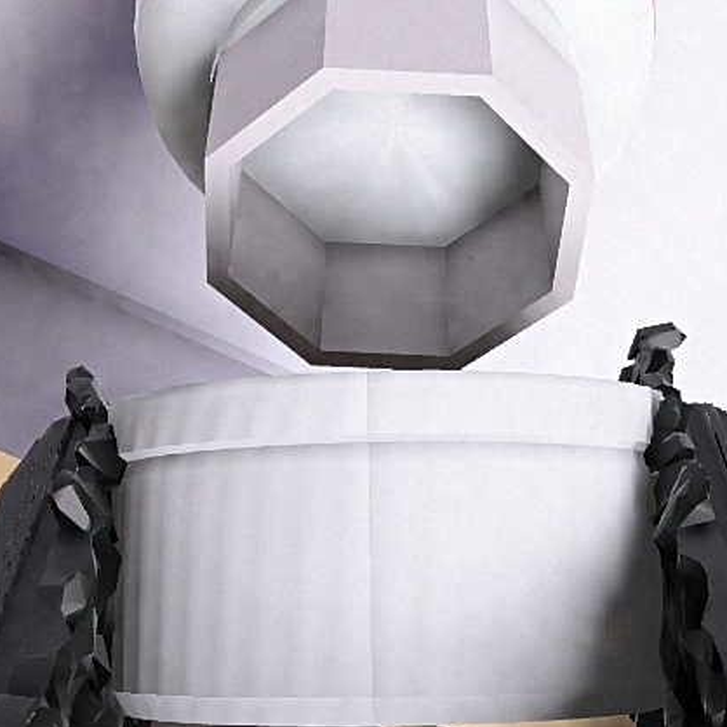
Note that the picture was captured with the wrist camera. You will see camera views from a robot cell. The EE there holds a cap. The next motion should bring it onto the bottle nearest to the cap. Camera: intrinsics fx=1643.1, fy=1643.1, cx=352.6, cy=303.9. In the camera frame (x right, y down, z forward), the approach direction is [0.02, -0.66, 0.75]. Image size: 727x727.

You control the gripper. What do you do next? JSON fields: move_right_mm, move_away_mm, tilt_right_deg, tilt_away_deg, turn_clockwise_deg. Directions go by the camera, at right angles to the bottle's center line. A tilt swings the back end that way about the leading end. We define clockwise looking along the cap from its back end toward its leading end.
{"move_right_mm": 0.5, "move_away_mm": 0.4, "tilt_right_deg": -1, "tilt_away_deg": -38, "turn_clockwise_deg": 0}
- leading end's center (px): x=387, y=409
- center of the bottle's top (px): x=395, y=232
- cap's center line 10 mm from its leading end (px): x=391, y=601
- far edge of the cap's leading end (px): x=384, y=437
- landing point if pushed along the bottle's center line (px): x=387, y=227
